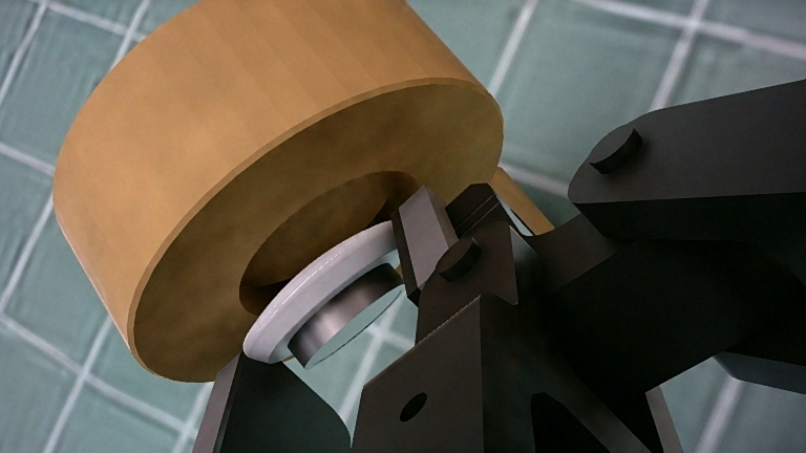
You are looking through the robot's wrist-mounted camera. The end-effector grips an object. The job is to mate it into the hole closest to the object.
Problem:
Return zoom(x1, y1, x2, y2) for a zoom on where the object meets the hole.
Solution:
zoom(110, 73, 490, 453)
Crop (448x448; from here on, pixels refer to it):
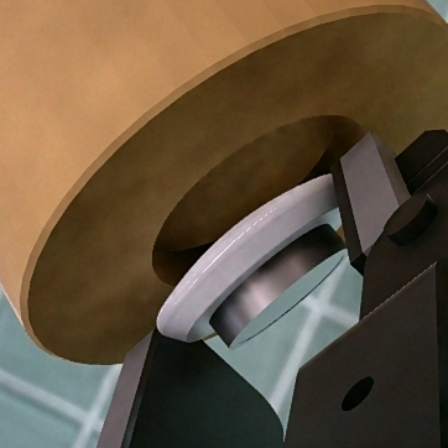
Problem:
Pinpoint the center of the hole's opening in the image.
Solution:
[263, 205]
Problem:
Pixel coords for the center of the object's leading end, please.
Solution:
[236, 233]
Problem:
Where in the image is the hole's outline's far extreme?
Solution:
[290, 246]
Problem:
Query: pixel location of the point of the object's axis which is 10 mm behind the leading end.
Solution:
[287, 294]
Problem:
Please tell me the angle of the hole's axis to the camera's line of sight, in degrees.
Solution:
65
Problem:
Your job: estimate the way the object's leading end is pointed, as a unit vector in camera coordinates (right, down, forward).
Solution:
[-0.64, -0.75, 0.17]
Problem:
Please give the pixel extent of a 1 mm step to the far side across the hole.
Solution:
3.4
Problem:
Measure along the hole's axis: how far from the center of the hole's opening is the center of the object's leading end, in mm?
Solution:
1.3 mm
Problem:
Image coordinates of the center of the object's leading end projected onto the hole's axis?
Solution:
[268, 212]
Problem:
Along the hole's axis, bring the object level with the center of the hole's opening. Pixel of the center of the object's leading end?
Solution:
[231, 225]
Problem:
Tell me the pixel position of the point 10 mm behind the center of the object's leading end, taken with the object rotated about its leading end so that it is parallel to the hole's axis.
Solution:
[279, 294]
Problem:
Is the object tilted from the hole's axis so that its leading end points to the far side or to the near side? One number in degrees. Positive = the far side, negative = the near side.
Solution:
-14
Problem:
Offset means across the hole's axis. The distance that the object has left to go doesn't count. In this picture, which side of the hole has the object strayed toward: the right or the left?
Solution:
It has strayed toward the left.
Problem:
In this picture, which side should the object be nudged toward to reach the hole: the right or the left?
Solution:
It should be nudged toward the right.
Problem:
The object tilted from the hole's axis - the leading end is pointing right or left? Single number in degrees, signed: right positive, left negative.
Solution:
-4
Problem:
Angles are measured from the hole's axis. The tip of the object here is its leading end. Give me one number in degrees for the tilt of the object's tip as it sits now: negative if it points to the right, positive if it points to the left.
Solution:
+4°
